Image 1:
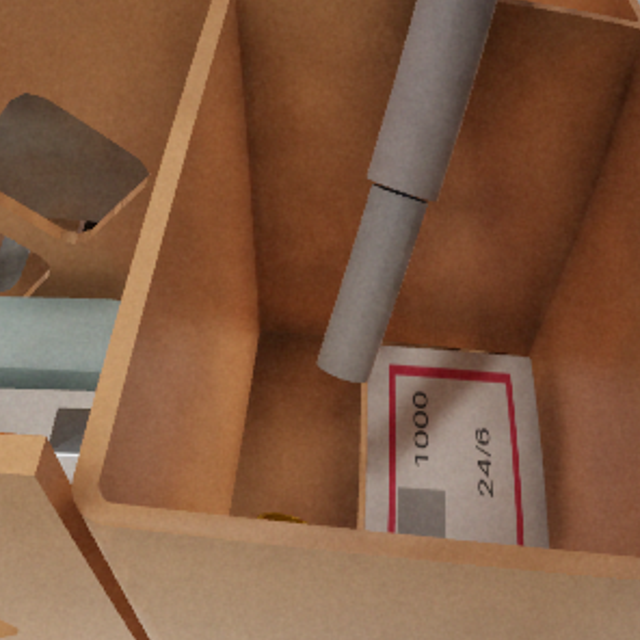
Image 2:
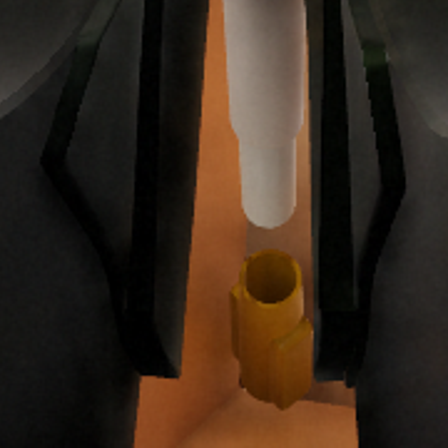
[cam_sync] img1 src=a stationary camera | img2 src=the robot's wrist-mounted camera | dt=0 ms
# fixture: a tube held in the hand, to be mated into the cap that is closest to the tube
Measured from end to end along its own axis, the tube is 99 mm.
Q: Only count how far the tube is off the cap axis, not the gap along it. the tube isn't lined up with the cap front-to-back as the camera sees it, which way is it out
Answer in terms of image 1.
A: forward, toward the camera

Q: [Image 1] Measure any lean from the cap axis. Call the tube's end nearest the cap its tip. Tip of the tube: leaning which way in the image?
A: Left

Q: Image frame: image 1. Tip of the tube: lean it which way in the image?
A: Right

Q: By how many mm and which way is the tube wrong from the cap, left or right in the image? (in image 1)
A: 1 mm right

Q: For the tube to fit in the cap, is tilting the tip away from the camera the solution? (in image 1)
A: No
